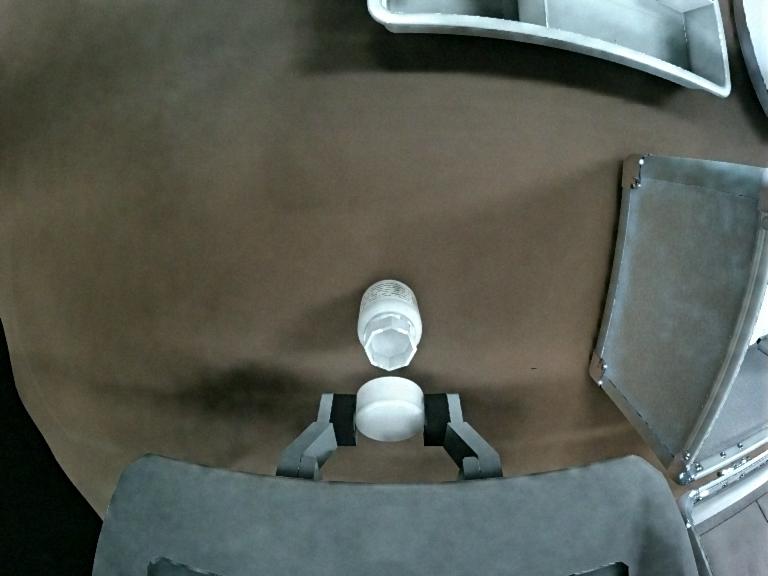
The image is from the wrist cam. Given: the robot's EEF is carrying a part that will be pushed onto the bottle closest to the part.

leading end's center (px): (390, 398)
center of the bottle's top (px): (390, 348)
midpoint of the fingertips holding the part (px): (390, 400)
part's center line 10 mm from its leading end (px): (390, 416)
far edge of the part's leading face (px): (390, 417)
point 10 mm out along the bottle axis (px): (391, 360)
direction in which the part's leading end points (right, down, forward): [0.00, -0.54, 0.84]
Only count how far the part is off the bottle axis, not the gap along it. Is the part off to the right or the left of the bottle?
It's off to the left.
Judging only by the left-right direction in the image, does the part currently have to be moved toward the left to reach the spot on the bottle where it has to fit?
No
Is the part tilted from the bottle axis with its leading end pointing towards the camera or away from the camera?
towards
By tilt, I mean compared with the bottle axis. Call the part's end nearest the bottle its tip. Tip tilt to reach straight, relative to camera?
13° away from the camera.
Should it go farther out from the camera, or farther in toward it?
Farther in toward the camera, 15.7 mm.
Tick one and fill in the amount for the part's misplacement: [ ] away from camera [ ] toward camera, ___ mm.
Away from camera, 15.7 mm
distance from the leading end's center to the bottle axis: 15.7 mm
